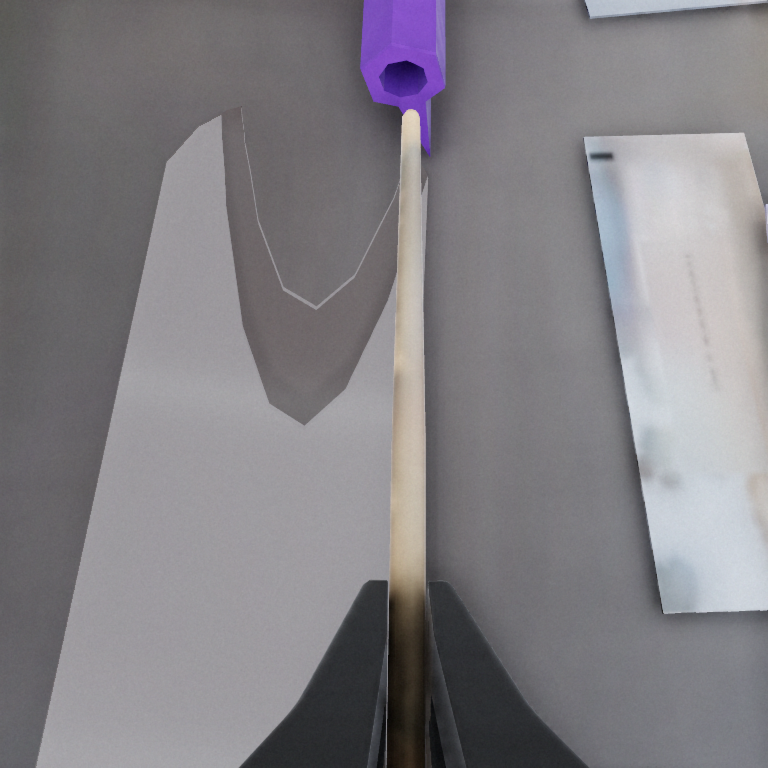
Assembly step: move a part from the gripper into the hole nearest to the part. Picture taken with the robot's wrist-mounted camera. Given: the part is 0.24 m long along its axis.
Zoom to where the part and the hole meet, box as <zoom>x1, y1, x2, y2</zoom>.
<zoom>240, 0, 490, 250</zoom>
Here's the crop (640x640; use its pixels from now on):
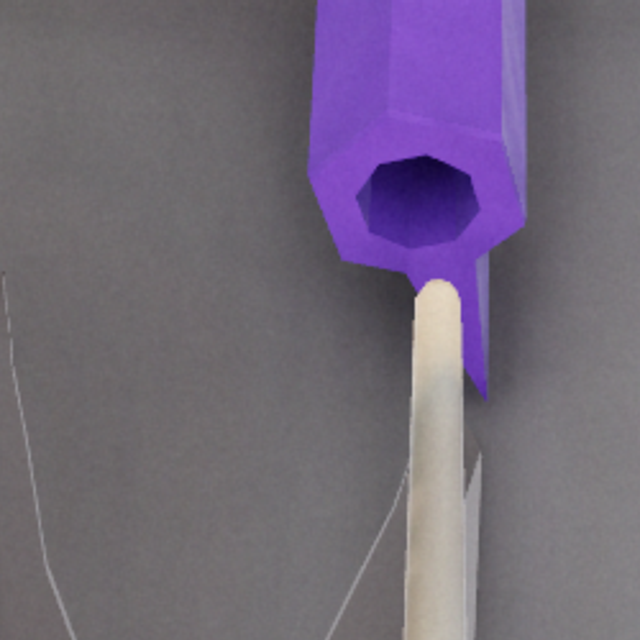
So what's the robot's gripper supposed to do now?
Swing the part's tail end 2.8 degrees to the near side, pivoting on its leading end. Shift the part 1.5 mm left and 2.0 mm to the near side. Then push it straight in.
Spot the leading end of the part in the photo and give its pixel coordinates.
(438, 288)
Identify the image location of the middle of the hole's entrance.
(418, 203)
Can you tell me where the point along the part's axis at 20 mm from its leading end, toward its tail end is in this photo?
(436, 533)
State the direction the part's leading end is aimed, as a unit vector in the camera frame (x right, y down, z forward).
[0.02, -0.94, 0.35]
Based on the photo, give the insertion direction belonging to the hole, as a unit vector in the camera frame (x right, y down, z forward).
[0.03, -0.92, 0.39]
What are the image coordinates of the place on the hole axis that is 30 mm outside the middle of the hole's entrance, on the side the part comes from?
(408, 559)
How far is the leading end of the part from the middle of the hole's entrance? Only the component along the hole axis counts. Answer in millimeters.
5.9 mm
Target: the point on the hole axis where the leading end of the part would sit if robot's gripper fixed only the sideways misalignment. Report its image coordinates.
(416, 268)
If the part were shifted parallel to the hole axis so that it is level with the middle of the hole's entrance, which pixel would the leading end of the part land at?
(439, 224)
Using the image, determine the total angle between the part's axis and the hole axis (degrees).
2.8 degrees
